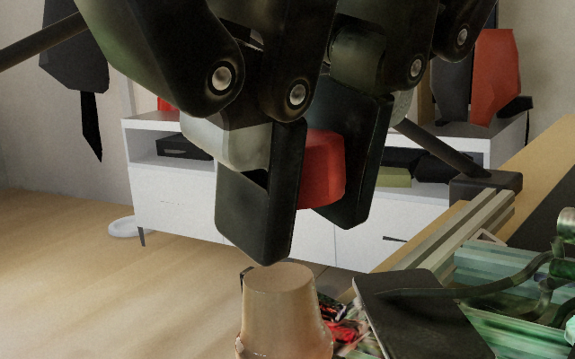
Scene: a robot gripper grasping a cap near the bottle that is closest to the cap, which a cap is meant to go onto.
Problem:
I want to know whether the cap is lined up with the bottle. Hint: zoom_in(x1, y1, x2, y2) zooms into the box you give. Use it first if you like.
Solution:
zoom_in(160, 130, 370, 340)
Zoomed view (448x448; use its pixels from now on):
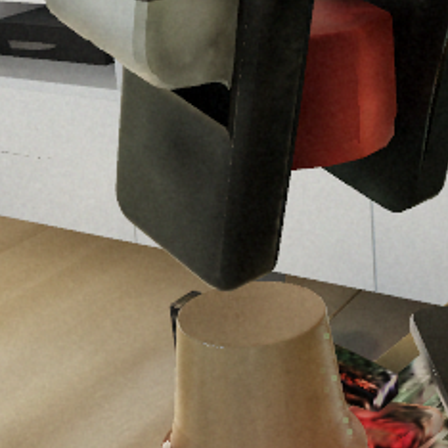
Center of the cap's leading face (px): (291, 136)
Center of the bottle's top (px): (251, 311)
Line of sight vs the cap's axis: 72 degrees
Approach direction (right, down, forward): [0.07, 0.96, 0.27]
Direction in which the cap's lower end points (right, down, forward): [0.07, 0.96, 0.28]
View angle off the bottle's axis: 65 degrees

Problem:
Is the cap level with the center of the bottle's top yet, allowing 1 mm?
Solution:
No
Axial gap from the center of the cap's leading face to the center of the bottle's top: 20.5 mm
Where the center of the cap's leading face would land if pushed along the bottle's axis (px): (302, 294)
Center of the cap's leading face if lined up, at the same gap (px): (238, 150)

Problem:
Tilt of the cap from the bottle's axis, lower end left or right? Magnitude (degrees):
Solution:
0 degrees

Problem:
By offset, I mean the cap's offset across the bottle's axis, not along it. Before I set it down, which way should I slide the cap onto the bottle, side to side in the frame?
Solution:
Left

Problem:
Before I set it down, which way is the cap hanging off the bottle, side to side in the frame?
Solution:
Right

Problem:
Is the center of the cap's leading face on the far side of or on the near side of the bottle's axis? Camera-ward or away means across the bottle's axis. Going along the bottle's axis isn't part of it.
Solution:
Far side

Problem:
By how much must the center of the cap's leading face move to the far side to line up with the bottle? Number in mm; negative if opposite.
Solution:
-3.8

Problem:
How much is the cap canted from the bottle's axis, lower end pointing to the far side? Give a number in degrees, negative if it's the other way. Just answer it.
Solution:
0
